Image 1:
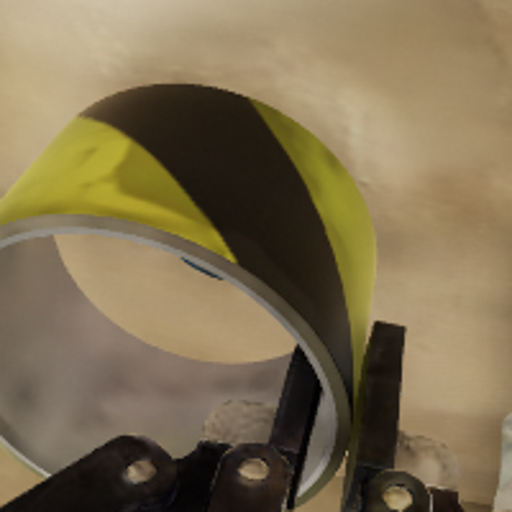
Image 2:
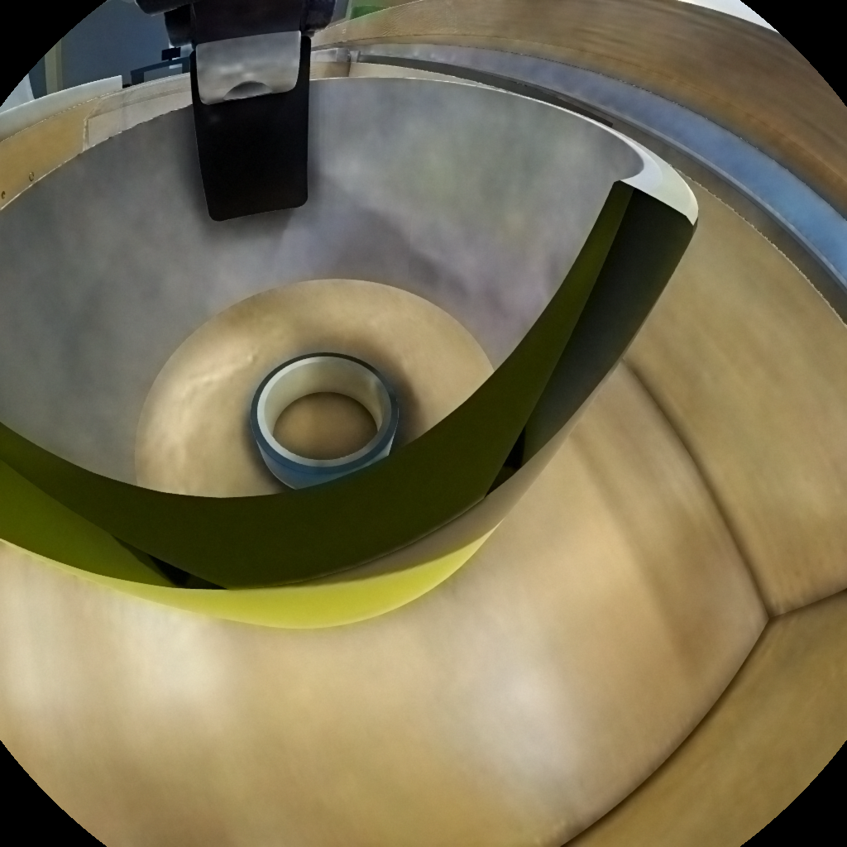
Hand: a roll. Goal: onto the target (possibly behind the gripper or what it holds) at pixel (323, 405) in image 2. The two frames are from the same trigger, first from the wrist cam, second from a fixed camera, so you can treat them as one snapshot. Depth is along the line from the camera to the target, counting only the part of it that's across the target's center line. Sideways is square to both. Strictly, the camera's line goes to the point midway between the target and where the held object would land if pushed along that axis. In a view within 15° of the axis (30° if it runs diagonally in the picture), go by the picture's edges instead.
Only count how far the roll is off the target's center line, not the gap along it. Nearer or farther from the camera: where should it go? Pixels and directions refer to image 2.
farther

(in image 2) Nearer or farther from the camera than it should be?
nearer

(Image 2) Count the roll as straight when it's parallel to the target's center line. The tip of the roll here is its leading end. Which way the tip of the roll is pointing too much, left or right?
It points too much to the right.

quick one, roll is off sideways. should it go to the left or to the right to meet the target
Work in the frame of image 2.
to the right

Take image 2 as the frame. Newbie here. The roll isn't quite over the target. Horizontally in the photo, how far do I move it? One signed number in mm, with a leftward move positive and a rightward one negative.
-4 mm

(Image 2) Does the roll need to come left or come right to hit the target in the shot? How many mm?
Right, 4 mm
